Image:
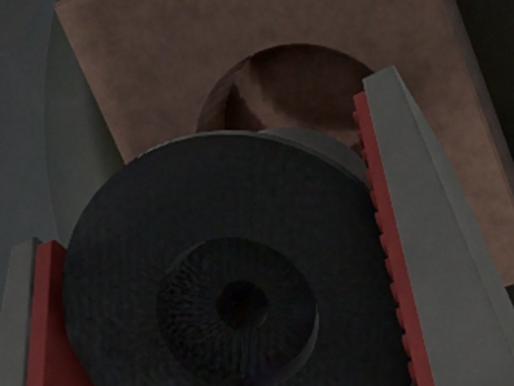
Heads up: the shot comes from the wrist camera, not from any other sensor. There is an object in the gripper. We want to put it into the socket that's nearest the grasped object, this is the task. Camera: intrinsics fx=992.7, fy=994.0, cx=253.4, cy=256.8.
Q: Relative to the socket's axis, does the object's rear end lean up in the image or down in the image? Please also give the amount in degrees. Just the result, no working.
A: up, 0.2°
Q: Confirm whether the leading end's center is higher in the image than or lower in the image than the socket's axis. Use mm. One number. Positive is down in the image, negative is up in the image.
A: 9.7
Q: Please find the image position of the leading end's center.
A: [290, 223]
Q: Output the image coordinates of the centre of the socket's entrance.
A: [300, 155]
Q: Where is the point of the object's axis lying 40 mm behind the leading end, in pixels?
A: [243, 304]
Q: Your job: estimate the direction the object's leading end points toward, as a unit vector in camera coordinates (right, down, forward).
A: [0.21, -0.33, 0.92]
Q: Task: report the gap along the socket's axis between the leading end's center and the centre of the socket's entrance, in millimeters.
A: 13.0 mm
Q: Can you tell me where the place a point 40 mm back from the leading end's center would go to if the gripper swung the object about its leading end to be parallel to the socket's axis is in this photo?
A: [241, 305]
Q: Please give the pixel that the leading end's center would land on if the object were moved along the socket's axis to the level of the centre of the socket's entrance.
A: [302, 203]
